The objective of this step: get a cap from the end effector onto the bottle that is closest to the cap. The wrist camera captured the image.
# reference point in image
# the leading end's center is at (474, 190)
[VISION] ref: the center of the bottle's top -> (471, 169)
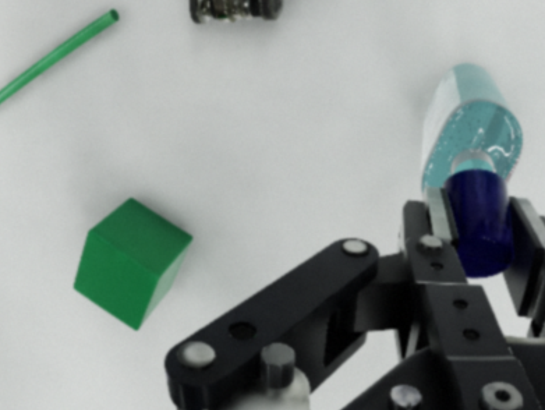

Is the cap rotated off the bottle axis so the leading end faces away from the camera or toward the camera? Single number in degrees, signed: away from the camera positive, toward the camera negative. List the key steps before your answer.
Leading end at (474, 190)
20 mm back along its center line: (475, 241)
If it were straight, that would be at (479, 217)
The difference has a component of 26.9 px away from the camera
At about 2.96 px/mm, that's 26.9 / 2.96 = 9.1 mm
Its back end leans asin(9.1 / 20) = 27° that way, so its leading end points toward the camera
Final answer: -27

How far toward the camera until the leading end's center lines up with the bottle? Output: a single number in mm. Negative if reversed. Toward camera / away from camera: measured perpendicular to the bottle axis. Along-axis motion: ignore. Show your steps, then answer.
Leading end at (474, 190), bottle at (471, 169)
Gap along the axis ≈ 14.8 mm
Pushed straight on, it lands at (471, 174)
Its miss has a component of 5.1 px away from the camera
Scale that way ≈ 2.64 px/mm
Offset = 5.1 / 2.64 = 1.9 mm
Final answer: +1.9

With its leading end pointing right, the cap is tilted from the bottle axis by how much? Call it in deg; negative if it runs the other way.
+7

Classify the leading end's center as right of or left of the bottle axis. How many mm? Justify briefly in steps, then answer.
Leading end at (474, 190), bottle at (471, 169)
Gap along the axis ≈ 14.8 mm
Pushed straight on, it lands at (471, 174)
Its miss has a component of 1.0 px left
Scale that way ≈ 2.8 px/mm
Offset = 1.0 / 2.8 = 0.4 mm
Final answer: left, 0.4 mm
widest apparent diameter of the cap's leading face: 67 px
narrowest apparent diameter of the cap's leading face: 43 px
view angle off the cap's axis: 51°
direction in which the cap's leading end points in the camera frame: [0.12, -0.75, 0.65]
